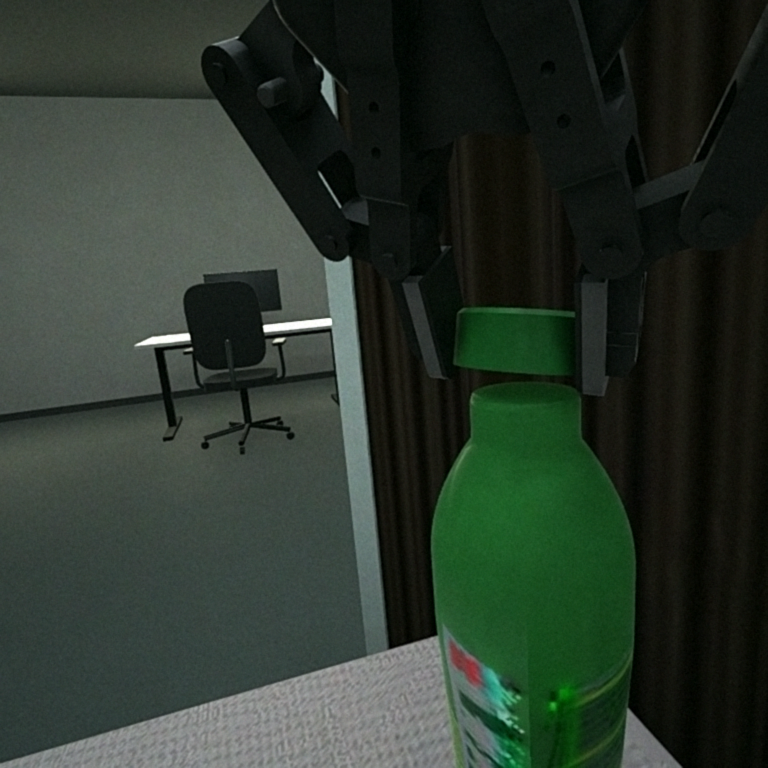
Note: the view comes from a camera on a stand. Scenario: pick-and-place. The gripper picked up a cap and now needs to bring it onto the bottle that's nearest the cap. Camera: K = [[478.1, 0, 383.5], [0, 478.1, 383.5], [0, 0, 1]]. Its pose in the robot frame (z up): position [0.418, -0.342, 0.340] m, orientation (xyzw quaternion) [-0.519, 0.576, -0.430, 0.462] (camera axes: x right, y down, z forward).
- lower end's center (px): [517, 368]
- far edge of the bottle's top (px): [522, 381]
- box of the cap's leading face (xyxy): [453, 362, 585, 375]
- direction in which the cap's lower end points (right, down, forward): [-0.06, 0.99, 0.11]
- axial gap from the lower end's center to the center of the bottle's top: 8.2 mm
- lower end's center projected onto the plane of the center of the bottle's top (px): [518, 393]
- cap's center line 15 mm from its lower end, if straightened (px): [515, 320]
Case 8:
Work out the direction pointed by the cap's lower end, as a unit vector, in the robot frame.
[-0.09, 0.15, -0.99]
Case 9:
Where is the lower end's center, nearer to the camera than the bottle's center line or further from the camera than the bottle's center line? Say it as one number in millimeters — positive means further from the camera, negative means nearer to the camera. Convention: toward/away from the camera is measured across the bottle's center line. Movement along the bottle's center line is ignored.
-1.4
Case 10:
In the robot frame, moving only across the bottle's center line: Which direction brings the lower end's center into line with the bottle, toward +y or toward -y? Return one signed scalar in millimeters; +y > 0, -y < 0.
-1.9
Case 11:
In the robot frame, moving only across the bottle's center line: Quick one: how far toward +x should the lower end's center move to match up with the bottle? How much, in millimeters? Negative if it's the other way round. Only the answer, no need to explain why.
0.8
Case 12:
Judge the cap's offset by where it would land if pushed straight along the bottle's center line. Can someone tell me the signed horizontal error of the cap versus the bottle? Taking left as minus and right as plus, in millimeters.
-1.6 mm
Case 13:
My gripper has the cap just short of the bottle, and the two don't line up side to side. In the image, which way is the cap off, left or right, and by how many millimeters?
Left, 1.6 mm
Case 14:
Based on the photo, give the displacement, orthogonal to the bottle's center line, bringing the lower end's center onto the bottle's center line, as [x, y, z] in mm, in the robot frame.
[0.8, -1.9, 0.0]
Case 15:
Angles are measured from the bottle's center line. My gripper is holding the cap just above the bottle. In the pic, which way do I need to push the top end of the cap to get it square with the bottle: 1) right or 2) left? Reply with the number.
2
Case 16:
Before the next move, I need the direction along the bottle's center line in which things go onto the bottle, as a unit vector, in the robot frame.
[0.00, 0.00, -1.00]
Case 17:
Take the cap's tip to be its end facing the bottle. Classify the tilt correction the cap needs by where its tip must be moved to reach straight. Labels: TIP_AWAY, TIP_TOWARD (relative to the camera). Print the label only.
TIP_AWAY
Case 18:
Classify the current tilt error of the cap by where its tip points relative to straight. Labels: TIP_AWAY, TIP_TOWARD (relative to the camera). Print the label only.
TIP_TOWARD
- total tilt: 10 degrees
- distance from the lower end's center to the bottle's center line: 2.1 mm
